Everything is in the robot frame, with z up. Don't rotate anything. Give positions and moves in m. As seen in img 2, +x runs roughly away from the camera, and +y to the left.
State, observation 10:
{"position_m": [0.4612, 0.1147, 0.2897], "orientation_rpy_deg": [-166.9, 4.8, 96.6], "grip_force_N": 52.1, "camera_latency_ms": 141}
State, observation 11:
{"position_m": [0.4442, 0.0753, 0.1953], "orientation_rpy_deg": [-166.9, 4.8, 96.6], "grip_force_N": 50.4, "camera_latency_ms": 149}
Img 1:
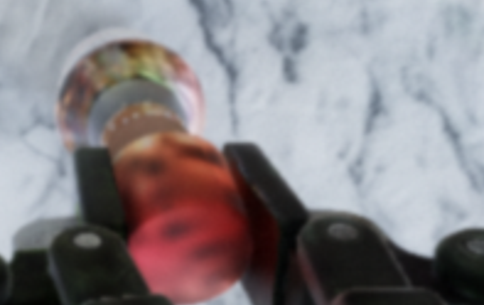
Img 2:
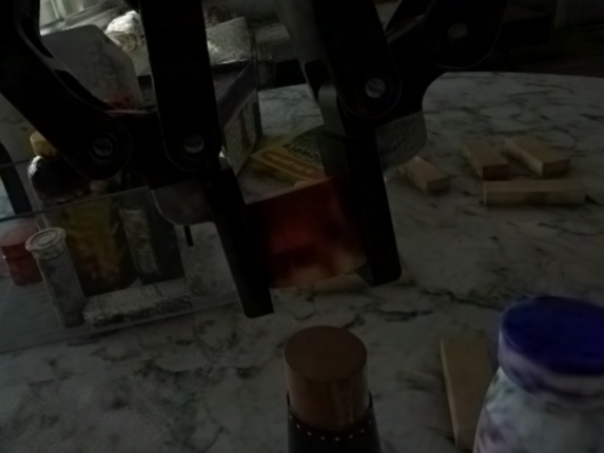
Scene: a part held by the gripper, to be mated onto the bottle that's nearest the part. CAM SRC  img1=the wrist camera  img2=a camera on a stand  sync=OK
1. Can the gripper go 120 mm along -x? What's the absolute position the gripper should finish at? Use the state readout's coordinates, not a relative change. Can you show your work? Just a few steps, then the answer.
Now at [0.4442, 0.0753, 0.1953]
Move by [-0.1200, 0.0000, 0.0000]
x: 0.4442 - 0.1200 = 0.3242
y: 0.0753 + 0.0000 = 0.0753
z: 0.1953 + 0.0000 = 0.1953
Answer: [0.3242, 0.0753, 0.1953]

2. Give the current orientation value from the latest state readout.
[-166.9, 4.8, 96.6]
